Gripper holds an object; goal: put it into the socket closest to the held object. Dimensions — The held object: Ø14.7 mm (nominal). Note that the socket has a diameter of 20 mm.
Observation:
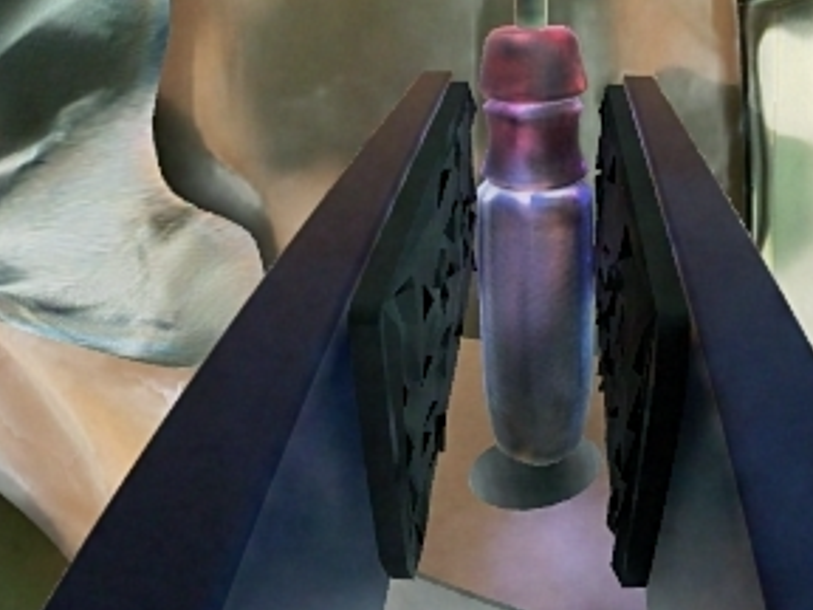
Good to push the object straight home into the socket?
No. Swing the object's back end 8.2° left and 3.4° to the far side, pivoting on its leading end. Shift the object 2.7 mm to the far side. Then guide it straight in.
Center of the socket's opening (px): (534, 467)
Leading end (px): (538, 443)
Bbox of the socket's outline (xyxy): [468, 430, 602, 510]
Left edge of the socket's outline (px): (467, 480)
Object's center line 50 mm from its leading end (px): (532, 86)
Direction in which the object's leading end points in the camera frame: [0.02, 0.94, 0.35]
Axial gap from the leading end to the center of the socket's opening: 5.9 mm
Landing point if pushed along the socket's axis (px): (545, 476)
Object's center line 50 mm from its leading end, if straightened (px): (470, 90)
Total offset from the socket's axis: 3.0 mm
